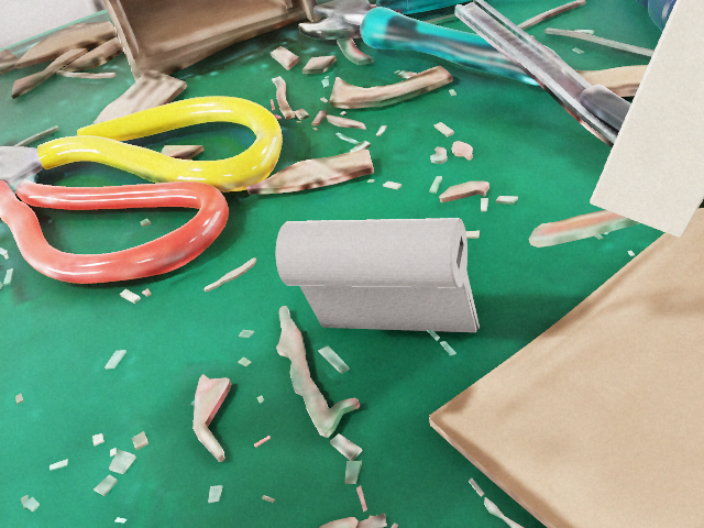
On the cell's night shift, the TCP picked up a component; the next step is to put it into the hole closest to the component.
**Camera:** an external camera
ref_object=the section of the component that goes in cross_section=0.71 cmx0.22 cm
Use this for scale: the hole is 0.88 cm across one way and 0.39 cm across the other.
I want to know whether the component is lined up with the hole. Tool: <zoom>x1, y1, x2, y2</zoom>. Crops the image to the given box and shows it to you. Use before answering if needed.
<zoom>340, 90, 590, 340</zoom>
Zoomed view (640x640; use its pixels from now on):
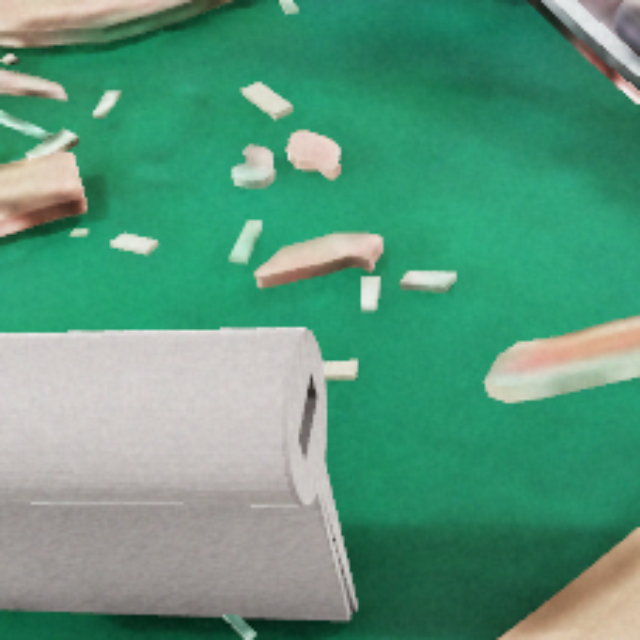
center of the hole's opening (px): [308, 417]
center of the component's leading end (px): [487, 381]
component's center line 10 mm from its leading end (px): [591, 356]
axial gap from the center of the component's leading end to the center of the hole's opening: 18 mm
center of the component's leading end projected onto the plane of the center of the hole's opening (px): [304, 383]
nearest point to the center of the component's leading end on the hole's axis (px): [490, 416]
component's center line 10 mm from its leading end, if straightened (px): [596, 380]

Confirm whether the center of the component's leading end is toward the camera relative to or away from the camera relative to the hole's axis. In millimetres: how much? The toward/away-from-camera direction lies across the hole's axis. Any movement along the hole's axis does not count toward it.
toward, 2 mm

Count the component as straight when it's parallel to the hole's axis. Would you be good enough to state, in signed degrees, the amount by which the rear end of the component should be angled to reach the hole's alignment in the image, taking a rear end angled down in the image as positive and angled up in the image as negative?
+13°

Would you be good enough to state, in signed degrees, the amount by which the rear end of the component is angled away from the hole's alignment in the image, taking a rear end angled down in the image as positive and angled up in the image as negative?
-13°

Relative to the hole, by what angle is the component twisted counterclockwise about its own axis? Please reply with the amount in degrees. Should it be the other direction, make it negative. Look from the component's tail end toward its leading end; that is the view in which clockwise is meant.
-9

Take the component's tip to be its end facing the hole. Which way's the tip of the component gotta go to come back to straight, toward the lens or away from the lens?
Toward

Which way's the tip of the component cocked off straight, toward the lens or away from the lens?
Away
